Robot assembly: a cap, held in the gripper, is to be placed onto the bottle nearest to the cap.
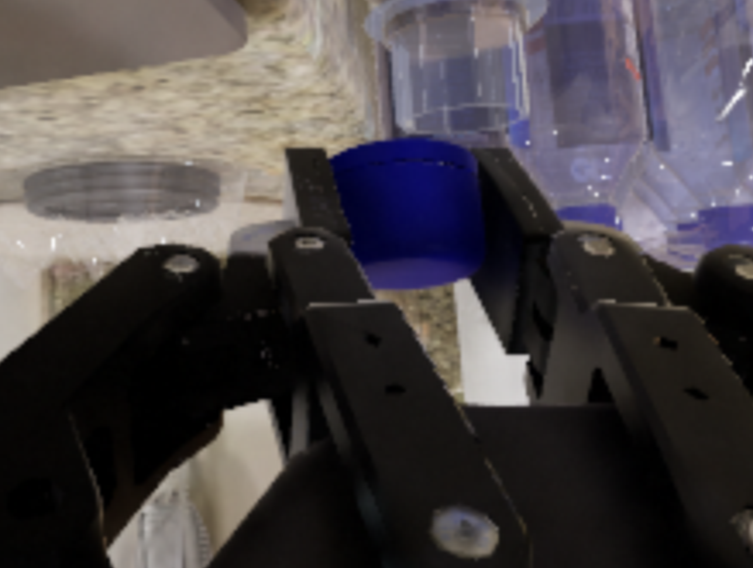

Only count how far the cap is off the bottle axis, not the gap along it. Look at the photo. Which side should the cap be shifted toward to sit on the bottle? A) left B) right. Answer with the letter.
B

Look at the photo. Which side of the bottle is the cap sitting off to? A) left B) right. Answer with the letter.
A

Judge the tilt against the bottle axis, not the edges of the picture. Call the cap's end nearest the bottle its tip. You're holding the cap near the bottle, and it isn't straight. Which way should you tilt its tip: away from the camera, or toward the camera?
toward

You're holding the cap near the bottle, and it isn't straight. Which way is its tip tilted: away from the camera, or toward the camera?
away
